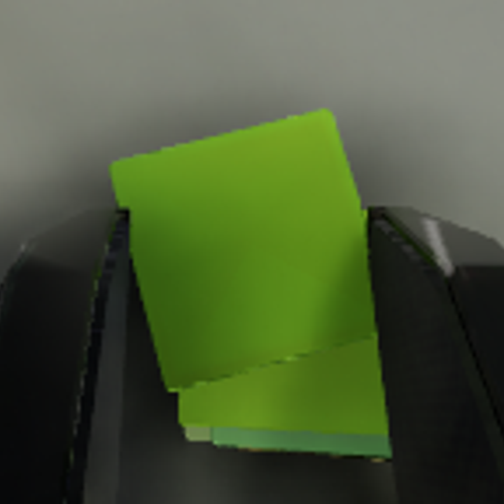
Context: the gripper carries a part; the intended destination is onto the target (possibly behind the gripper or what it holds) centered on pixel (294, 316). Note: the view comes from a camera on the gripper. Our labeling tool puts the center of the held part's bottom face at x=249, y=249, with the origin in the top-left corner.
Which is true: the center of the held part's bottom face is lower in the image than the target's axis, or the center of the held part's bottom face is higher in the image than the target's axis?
higher
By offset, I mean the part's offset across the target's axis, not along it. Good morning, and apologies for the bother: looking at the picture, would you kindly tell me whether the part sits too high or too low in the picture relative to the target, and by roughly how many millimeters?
Too high, by 7.0 mm
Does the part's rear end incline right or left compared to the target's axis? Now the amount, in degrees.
Hard to tell from this view: probably between 2.0° right and 33.0° right. I'd look again from closer, or from another side.
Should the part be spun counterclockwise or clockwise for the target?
Clockwise
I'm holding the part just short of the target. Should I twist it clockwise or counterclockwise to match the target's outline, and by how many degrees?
Clockwise, 17.7 degrees.
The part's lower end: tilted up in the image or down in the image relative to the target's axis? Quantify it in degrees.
Can't tell exactly from this view: somewhere between 17.0° up and 14.0° down. I'd look again from closer, or from another side.
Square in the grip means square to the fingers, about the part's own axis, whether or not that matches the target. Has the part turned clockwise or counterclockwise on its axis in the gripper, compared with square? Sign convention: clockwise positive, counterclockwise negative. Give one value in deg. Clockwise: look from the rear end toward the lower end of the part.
-17.0
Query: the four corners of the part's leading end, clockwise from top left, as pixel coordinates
x=109, y=170, x=326, y=115, x=394, y=331, x=167, y=394
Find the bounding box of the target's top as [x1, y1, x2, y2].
[176, 204, 408, 437]
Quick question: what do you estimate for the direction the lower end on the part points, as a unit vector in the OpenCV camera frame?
[-0.03, 0.23, 0.97]
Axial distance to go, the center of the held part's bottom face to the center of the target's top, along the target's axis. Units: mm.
Unclear when looking along the axis: probably 4 to 16 mm. A look from the side would help.
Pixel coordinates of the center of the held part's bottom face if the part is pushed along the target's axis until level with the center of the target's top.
x=251, y=259
